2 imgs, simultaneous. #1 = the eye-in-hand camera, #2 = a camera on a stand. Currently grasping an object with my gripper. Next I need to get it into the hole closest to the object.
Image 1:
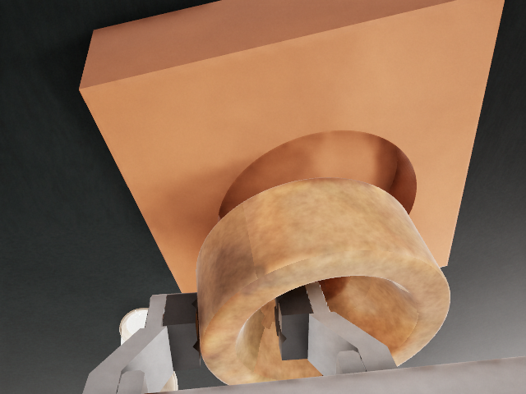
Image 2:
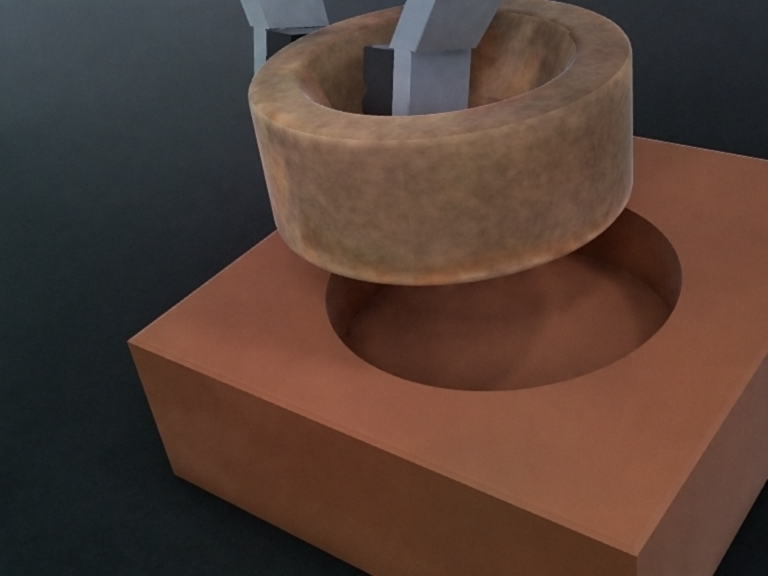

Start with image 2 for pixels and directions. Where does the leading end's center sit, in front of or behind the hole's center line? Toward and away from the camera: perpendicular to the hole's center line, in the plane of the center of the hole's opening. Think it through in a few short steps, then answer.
Image 2: leading end at (450, 192), hole at (499, 275)
Image 1: leading end at (305, 260), hole at (318, 215)
Let g be the gap along the axis, d the offset away from image 2's camera, and s the offset to the right in image 2
s ≈ -8.8 mm
In image 2 it looks 19.1 mm out along the axis: 0.83 g + 0.56 d + 0.01 s = 19.1
In image 1 it looks 13.3 mm out along the axis: 0.74 g - 0.61 d - 0.28 s = 13.3
Solving: g = 19.3 mm, d = 5.7 mm
Answer: Behind
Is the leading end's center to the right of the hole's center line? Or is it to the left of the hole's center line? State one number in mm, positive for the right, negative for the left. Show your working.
Leading end at (450, 192), hole at (499, 275)
Gap along the axis ≈ 19.3 mm
Pushed straight in, it lands at (459, 265)
Its miss has a component of 38.7 px to the left
Scale that way ≈ 4.41 px/mm
Offset = 38.7 / 4.41 = 8.8 mm
Answer: -8.8
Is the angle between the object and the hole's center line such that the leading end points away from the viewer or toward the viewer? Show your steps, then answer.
If it were straight, the object would be seen about 60° from end-on
It's seen about 63° from end-on
Its tail end leans 63 - 60 = 3° away from the viewer, so its leading end points toward the viewer
Answer: Toward
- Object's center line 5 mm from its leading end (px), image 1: (308, 271)
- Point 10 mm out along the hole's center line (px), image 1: (326, 234)
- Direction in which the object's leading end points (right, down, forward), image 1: [-0.16, -0.65, 0.75]
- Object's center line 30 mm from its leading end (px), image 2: (436, 62)
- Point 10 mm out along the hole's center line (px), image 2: (495, 237)
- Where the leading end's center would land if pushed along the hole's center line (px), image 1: (292, 222)
